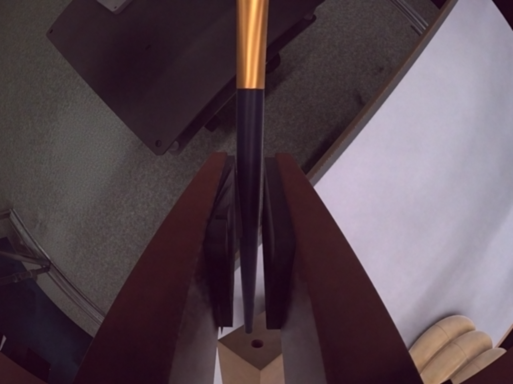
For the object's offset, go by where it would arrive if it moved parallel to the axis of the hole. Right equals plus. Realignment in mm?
4.5 mm
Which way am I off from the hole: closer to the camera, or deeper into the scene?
Closer to the camera.
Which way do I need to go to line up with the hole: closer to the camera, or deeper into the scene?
Deeper into the scene.
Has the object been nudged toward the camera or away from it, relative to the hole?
Toward it
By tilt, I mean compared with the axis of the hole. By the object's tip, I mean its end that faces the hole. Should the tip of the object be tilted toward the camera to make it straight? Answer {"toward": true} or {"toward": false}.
{"toward": true}
